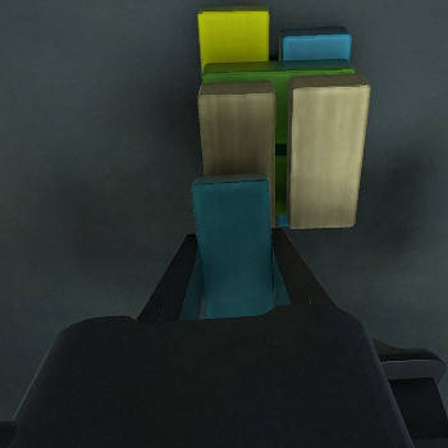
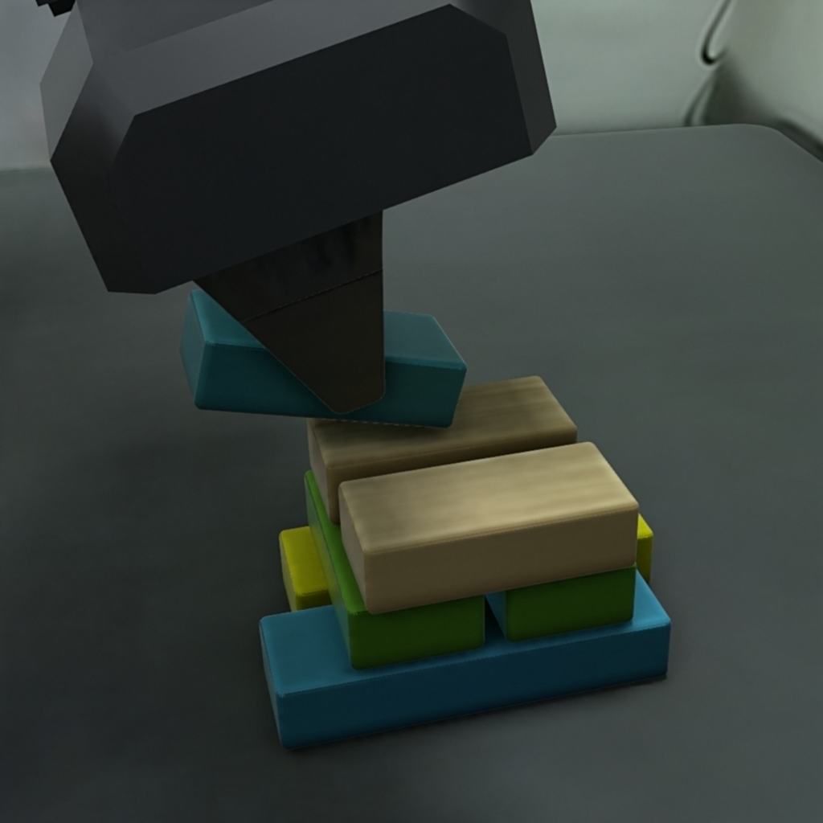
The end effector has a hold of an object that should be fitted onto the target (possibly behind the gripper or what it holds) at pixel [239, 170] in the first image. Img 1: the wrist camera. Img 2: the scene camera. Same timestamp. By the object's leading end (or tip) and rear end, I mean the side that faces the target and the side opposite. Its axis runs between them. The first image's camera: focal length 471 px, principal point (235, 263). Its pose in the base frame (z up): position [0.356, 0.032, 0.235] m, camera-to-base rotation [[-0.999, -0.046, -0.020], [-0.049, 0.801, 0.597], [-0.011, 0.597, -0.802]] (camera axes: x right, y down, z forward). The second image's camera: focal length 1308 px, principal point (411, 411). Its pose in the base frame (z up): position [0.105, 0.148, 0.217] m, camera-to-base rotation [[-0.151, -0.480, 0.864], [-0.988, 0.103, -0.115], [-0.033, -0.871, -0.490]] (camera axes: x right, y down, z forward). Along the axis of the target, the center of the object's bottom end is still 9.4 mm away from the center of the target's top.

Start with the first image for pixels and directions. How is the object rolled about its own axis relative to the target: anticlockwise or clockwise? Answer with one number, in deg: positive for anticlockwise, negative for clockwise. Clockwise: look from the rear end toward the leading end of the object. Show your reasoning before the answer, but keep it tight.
Across its leading end, its midline runs from (202, 248) to (270, 243)
Matched to the target, that would run from (202, 247) to (270, 244)
So it's rolled about 2° anticlockwise
Answer: 2
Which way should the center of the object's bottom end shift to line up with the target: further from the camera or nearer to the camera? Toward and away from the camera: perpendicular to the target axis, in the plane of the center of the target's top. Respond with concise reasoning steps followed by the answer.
The first image: leading end at (236, 245), target at (239, 170)
The second image: leading end at (314, 392), target at (439, 416)
Let g be the gap along the axis, d the offset away from the first image's camera, and s the offset to the right in the first image
s ≈ -0.7 mm
In the first image it looks 28.4 mm out along the axis: 0.43 g + 0.9 d = 28.4
In the second image it looks 5.9 mm out along the axis: 0.87 g - 0.1 d - 0.48 s = 5.9
Solving: g = 9.5 mm, d = 27.0 mm
Answer: nearer
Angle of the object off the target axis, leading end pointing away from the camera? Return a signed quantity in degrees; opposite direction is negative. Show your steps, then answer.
Leading end at (236, 245)
10 mm back along its center line: (236, 254)
If it were straight, that would be at (236, 261)
The difference has a component of 5.9 px nearer to the camera
At about 2.2 px/mm, that's 5.9 / 2.2 = 2.7 mm
Its rear end leans asin(2.7 / 10) = 16° that way, so its leading end points further from the camera
Answer: 16
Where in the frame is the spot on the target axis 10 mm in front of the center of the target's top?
(239, 183)
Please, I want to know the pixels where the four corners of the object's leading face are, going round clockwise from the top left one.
(194, 176), (266, 171), (273, 308), (209, 312)
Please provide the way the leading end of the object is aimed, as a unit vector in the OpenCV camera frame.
[0.01, -0.36, 0.93]
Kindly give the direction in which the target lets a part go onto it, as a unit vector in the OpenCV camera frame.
[0.01, -0.60, 0.80]
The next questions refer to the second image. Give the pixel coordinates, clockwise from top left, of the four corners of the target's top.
(303, 407), (540, 371), (580, 426), (326, 467)
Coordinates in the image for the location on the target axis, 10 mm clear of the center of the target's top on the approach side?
(438, 376)
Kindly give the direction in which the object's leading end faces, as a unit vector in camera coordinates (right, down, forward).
[-0.23, 0.87, 0.43]
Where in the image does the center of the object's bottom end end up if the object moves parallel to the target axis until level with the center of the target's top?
(317, 430)
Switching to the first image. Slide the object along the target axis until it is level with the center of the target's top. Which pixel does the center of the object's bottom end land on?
(236, 232)
